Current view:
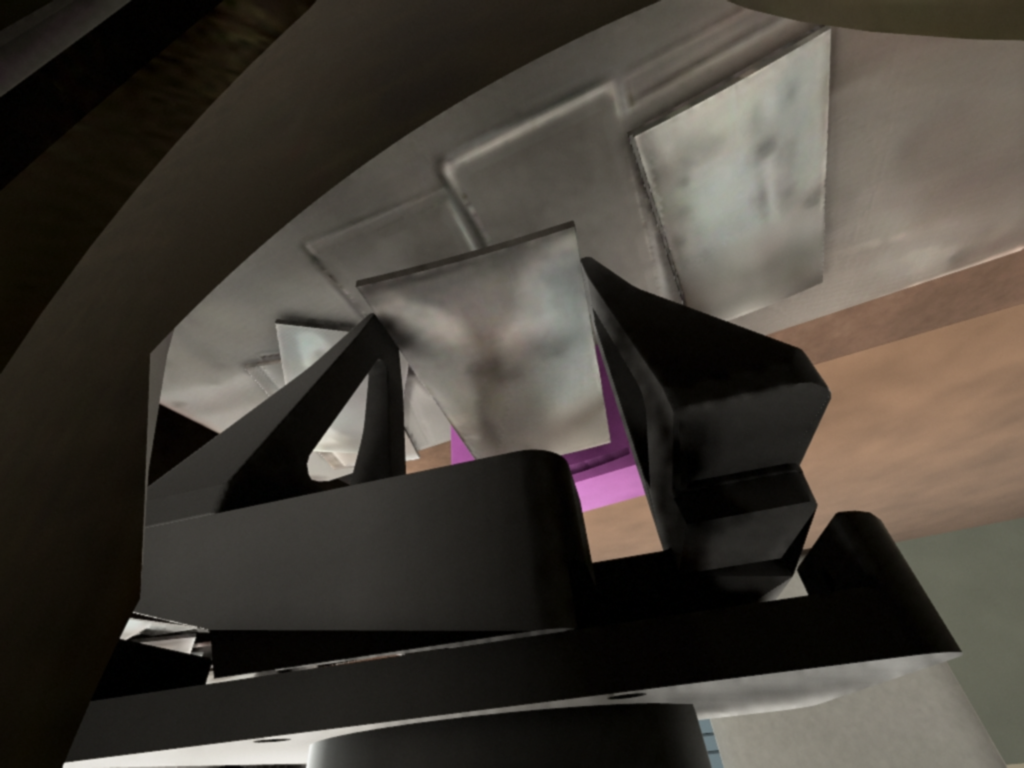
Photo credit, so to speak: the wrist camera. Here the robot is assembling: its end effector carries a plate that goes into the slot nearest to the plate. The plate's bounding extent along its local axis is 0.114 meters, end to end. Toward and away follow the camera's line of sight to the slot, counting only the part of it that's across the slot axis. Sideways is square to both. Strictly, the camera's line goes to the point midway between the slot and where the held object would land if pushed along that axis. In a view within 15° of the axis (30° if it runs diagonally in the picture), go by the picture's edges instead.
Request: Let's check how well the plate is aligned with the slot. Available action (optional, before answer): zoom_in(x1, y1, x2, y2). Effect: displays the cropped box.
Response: zoom_in(280, 40, 810, 570)
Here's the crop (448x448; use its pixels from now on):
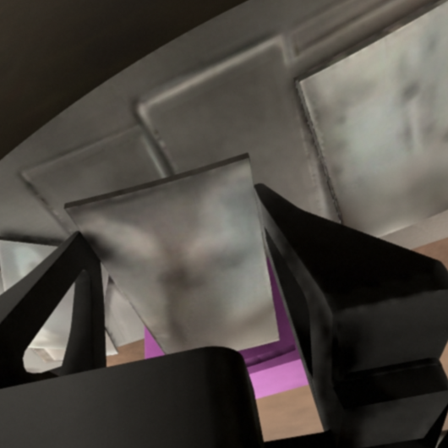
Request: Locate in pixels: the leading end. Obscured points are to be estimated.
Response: (223, 350)
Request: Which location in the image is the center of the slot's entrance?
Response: (242, 364)
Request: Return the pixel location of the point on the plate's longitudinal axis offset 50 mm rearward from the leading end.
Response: (201, 298)
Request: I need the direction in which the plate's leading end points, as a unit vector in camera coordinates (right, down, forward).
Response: [0.25, 0.58, 0.78]
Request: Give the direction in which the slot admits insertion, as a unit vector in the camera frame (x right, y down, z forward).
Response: [0.45, 0.50, 0.74]
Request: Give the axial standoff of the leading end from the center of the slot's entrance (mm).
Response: 14.8 mm
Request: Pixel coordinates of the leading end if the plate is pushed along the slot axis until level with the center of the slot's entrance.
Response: (234, 360)
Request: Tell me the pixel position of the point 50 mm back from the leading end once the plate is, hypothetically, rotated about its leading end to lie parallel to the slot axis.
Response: (178, 306)
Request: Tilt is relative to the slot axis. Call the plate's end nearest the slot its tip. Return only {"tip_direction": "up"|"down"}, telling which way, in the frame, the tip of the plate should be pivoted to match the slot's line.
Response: {"tip_direction": "up"}
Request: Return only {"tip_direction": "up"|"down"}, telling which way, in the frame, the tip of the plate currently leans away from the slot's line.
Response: {"tip_direction": "down"}
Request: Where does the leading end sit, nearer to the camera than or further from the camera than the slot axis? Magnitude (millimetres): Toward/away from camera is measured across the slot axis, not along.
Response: Further, 5.6 mm
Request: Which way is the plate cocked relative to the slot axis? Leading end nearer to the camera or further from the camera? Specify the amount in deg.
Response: Further, 6.1°
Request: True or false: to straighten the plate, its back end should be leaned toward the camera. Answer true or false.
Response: false
